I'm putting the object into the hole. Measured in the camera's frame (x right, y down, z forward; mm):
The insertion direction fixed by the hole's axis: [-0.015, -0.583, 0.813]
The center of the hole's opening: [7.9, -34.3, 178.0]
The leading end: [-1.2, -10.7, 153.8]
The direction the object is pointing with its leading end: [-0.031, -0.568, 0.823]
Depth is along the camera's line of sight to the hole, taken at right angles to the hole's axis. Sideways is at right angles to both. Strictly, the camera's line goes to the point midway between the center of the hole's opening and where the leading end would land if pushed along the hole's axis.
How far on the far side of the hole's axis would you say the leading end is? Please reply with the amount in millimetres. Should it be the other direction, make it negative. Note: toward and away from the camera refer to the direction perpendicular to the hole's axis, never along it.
4.4
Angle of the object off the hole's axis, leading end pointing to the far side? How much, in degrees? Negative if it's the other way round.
1
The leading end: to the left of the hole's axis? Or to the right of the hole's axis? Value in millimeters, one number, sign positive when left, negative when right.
9.9
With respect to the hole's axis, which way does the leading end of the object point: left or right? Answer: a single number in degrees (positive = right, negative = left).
-1
